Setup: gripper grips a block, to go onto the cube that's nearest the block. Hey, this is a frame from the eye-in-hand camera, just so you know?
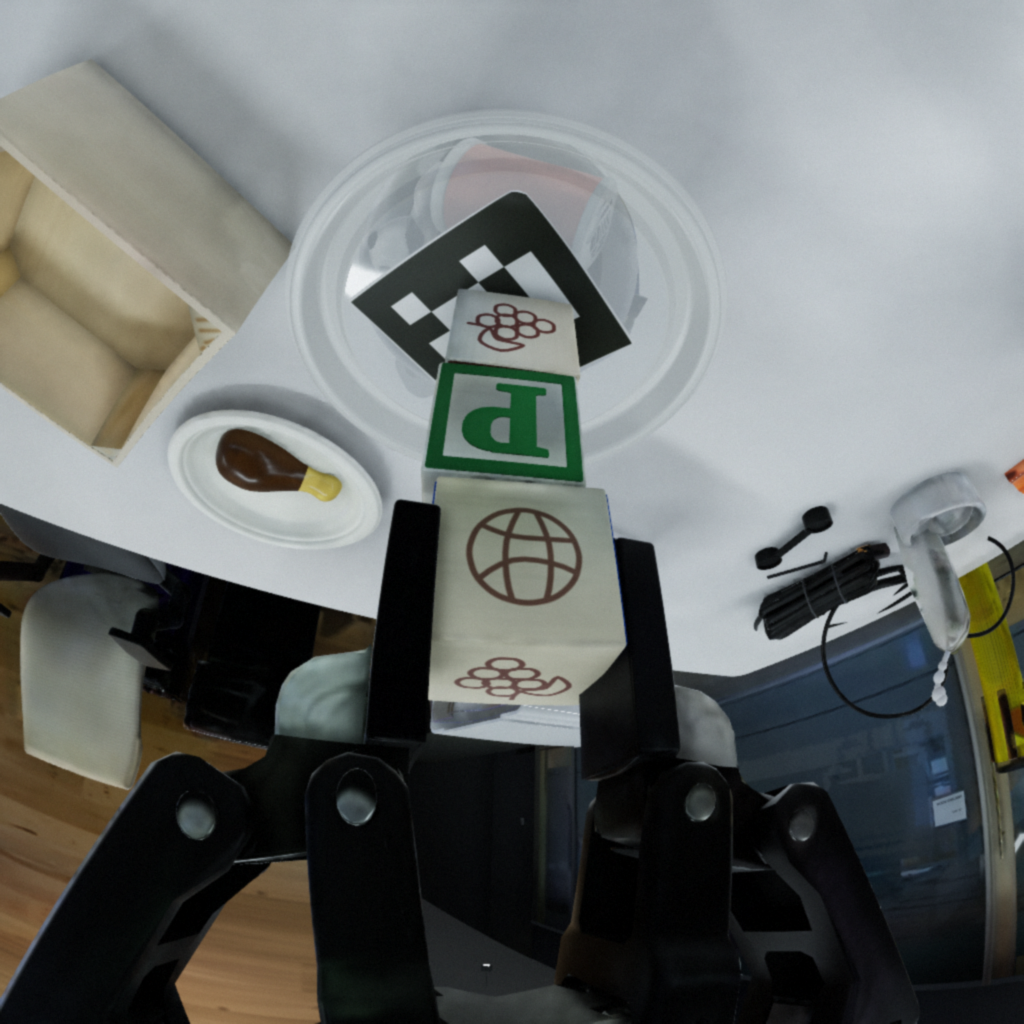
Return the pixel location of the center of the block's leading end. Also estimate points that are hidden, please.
(513, 531)
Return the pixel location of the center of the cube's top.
(496, 521)
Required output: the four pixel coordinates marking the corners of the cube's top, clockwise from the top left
(419, 468), (588, 484), (555, 561), (423, 551)
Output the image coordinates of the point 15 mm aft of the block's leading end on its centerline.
(513, 601)
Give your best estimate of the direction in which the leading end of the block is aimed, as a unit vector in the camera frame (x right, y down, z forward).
[0.00, -0.78, 0.62]
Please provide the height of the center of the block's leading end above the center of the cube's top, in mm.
3.3
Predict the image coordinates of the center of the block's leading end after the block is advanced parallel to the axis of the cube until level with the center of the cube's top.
(513, 517)
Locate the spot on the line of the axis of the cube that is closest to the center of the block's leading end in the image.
(495, 536)
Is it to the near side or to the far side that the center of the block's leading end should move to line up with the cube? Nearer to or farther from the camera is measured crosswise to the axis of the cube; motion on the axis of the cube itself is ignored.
Far side
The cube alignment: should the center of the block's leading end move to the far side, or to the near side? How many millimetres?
1.8 mm to the far side
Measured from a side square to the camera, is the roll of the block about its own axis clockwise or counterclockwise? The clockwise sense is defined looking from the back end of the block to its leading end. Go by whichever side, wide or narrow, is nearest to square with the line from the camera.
Clockwise
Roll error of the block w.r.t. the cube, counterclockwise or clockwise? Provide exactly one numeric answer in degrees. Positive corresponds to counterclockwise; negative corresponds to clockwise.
1
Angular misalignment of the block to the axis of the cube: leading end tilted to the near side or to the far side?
Far side
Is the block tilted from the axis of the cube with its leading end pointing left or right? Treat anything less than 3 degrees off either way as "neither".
neither
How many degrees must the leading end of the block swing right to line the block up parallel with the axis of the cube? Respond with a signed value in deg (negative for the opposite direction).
1
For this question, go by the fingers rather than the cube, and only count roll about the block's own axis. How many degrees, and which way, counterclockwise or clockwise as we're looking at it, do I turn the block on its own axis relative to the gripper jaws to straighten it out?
8 degrees clockwise
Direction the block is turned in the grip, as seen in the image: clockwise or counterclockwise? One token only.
counterclockwise
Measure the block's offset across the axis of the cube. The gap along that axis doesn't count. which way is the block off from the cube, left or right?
right
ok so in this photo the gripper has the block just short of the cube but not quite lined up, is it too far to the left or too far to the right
too far to the right
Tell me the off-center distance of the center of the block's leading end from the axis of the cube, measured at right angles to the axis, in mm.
3.7
